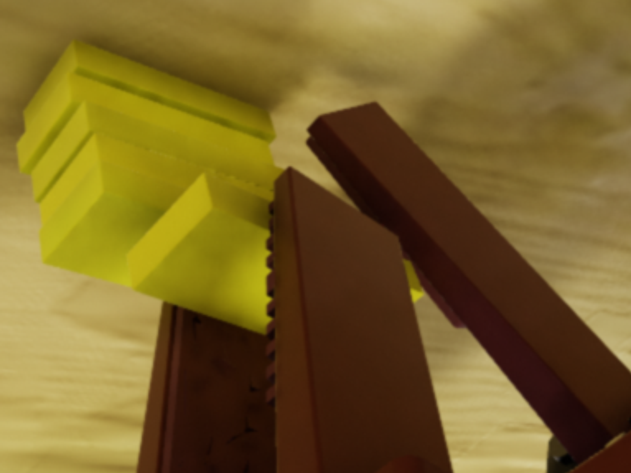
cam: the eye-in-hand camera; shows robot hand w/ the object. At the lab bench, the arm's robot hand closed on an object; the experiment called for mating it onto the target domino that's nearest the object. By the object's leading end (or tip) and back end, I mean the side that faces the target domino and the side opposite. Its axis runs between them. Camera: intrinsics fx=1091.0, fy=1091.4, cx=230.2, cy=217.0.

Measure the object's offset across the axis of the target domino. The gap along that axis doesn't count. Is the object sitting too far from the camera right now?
No

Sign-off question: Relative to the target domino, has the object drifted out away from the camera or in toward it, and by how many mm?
In toward the camera, 10.6 mm

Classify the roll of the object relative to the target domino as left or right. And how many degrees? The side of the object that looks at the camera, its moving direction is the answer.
Right, 3°

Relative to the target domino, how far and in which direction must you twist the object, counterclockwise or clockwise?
Twist it 3° counterclockwise.

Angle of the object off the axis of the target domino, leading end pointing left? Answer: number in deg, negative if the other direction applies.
1

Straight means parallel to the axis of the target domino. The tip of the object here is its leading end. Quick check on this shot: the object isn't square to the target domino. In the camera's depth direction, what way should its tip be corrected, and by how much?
Toward the camera, 3°

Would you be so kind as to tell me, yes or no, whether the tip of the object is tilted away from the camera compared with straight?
Yes

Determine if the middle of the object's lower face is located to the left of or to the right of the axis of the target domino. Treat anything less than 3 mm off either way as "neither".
Right

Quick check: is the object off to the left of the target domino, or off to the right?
It's off to the right.

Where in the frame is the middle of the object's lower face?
(274,257)

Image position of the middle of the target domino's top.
(183,261)

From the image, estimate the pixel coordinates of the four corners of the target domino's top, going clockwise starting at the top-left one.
(104,190), (315,258), (248,320), (40,265)

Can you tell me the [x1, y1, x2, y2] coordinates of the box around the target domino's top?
[40, 190, 315, 320]

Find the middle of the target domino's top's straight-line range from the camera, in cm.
19.2 cm

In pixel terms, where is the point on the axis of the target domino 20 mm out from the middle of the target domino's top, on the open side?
(203,357)

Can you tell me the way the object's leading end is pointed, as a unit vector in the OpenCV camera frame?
[-0.20, -0.72, 0.67]

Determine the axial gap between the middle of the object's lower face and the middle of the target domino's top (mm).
11.6 mm

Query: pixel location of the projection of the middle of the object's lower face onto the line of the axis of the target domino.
(194,315)
